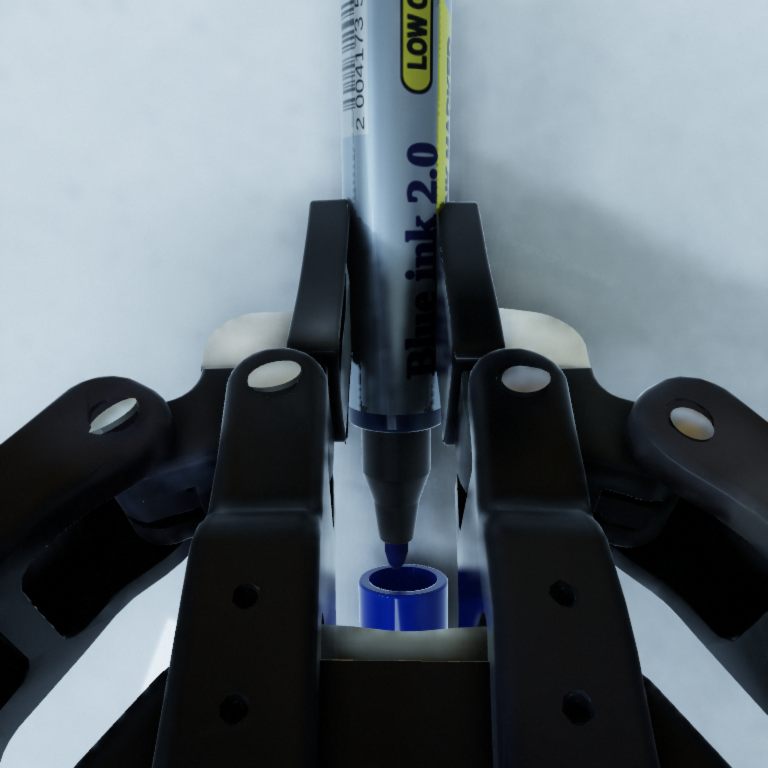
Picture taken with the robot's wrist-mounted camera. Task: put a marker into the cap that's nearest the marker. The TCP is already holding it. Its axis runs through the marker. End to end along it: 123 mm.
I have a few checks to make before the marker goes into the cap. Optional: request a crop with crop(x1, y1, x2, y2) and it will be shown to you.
crop(270, 420, 480, 630)
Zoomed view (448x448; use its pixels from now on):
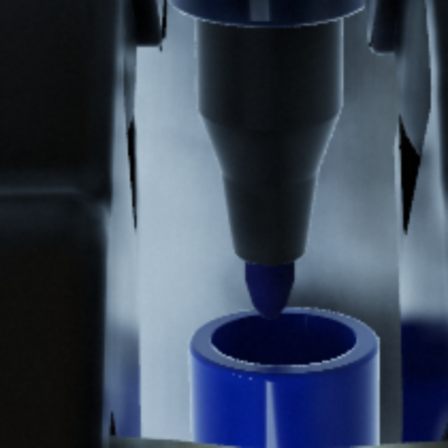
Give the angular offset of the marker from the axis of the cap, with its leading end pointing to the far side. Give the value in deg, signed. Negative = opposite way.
+10
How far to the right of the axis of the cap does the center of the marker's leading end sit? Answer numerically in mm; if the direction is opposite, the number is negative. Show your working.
Leading end at (269, 317), cap at (283, 338)
Gap along the axis ≈ 2.3 mm
Pushed straight in, it lands at (270, 342)
Its miss has a component of 13.9 px left
Scale that way ≈ 10.76 px/mm
Offset = 13.9 / 10.76 = 1.3 mm
Answer: -1.3
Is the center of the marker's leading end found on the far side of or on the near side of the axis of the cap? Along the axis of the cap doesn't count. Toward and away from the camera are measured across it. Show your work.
Leading end at (269, 317), cap at (283, 338)
Gap along the axis ≈ 2.3 mm
Pushed straight in, it lands at (270, 342)
Its miss has a component of 4.2 px to the near side
Scale that way ≈ 3.92 px/mm
Offset = 4.2 / 3.92 = 1.1 mm
Answer: near side
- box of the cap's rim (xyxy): [210, 313, 357, 366]
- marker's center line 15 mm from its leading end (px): (269, 166)
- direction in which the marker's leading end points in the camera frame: [0.01, 0.97, 0.23]
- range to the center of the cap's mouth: 13.6 cm
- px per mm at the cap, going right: 10.7
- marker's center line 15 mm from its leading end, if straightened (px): (268, 157)
